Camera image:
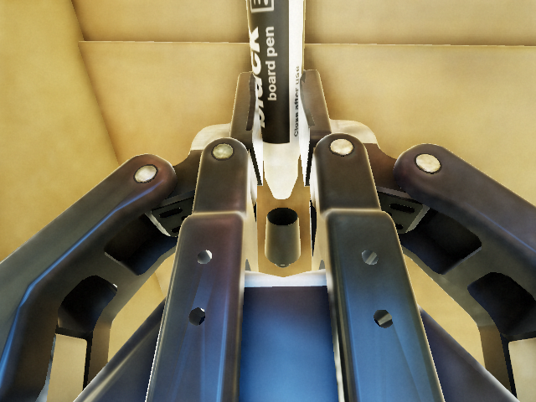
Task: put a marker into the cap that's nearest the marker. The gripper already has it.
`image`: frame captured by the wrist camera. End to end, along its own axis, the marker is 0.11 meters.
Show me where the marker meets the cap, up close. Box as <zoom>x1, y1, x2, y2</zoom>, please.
<zoom>190, 80, 380, 270</zoom>
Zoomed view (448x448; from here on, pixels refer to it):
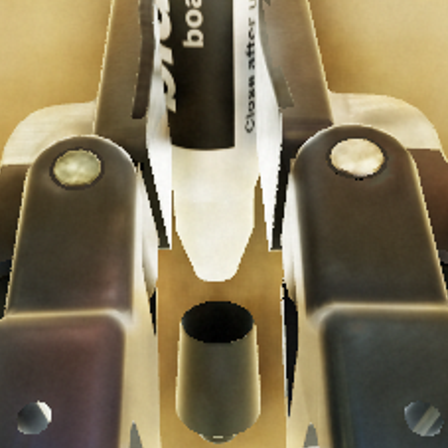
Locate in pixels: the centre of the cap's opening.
[217, 322]
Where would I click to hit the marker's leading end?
[215, 269]
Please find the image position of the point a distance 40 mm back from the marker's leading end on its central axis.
[209, 60]
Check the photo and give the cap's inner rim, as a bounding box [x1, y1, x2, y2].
[181, 302, 253, 344]
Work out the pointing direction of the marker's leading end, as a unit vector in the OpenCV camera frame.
[0.06, 0.81, 0.58]
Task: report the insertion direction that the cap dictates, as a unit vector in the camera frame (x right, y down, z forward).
[0.04, 0.84, 0.54]
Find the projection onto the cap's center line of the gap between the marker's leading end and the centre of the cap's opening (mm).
11.4 mm
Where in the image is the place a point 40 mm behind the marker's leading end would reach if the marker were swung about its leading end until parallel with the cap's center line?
[214, 57]
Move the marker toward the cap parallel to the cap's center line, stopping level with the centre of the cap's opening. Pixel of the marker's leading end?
[216, 316]
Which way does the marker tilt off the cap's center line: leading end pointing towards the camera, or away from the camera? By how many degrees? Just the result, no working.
Away, 3°
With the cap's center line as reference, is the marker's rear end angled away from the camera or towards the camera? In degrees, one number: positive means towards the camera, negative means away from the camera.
3
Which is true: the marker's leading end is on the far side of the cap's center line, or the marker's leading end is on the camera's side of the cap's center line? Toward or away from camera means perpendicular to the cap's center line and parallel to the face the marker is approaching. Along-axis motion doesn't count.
Far side
